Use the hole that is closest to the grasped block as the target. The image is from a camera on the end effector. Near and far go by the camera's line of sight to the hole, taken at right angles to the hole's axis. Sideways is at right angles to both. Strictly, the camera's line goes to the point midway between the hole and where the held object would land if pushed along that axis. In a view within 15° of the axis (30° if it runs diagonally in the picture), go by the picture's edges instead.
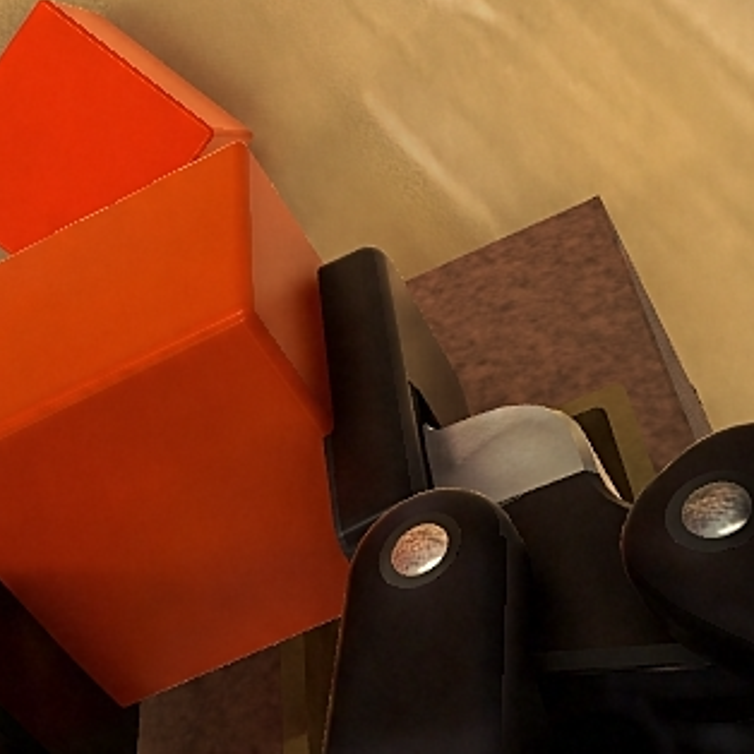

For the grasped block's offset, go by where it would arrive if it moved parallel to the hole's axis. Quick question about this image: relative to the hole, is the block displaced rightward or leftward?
It's displaced leftward.
